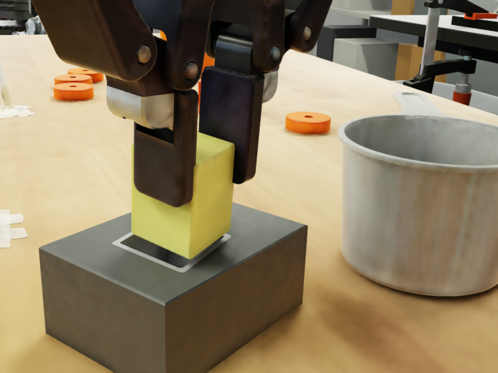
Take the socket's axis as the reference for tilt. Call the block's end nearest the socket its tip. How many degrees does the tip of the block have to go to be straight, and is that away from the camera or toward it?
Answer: 2°, toward the camera
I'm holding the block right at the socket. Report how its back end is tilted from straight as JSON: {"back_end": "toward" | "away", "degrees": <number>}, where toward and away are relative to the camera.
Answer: {"back_end": "toward", "degrees": 2}
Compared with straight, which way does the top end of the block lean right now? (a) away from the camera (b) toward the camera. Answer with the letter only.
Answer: b
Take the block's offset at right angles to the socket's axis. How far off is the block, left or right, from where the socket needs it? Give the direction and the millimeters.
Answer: 3.1 mm right
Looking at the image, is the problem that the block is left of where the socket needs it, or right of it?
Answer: It's right of it.
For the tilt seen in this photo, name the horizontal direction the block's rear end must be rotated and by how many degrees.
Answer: Left, 2°
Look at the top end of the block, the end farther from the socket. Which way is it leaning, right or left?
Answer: Right
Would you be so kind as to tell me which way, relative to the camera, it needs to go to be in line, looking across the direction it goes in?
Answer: Away from the camera
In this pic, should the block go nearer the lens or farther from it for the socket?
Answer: Farther
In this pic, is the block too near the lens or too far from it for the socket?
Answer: Too near
